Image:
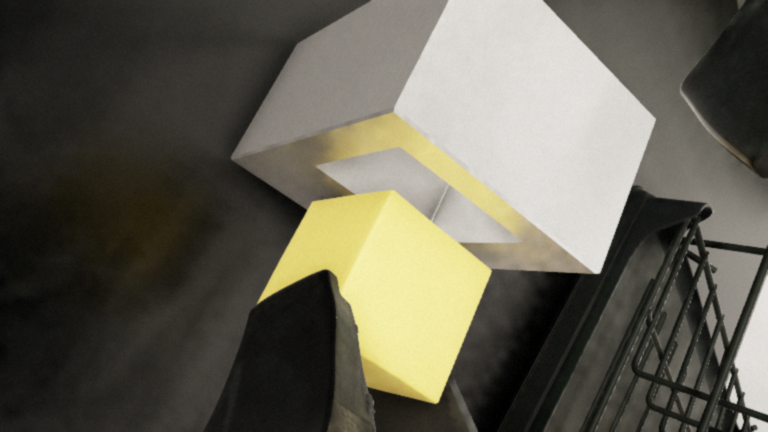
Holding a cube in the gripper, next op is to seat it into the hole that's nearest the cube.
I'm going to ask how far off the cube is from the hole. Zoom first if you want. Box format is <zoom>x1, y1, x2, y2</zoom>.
<zoom>200, 0, 620, 420</zoom>
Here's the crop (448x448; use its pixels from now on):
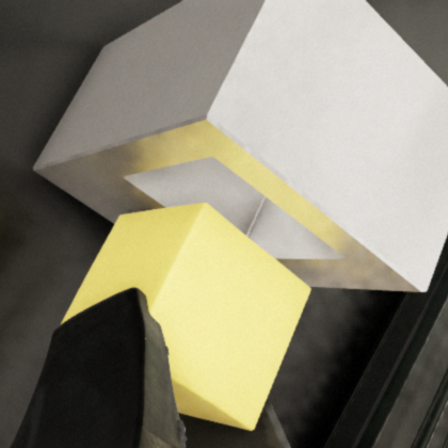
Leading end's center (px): (213, 249)
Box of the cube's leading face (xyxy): [119, 199, 314, 288]
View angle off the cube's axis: 70°
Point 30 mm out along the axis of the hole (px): (167, 343)
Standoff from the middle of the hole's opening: 4.1 mm
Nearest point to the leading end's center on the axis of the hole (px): (220, 232)
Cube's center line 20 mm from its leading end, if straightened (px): (176, 327)
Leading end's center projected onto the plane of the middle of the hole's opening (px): (220, 233)

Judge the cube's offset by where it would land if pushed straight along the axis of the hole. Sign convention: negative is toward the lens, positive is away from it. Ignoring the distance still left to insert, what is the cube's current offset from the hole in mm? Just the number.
13.5

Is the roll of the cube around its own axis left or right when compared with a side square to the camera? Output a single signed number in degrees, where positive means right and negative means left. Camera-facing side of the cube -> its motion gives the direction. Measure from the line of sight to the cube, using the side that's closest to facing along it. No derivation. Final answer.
33

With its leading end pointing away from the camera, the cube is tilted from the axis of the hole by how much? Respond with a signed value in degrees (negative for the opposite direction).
4

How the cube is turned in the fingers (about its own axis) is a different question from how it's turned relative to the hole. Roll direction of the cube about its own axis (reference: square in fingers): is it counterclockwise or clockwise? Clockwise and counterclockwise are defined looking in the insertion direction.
Counterclockwise

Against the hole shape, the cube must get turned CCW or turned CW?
CCW
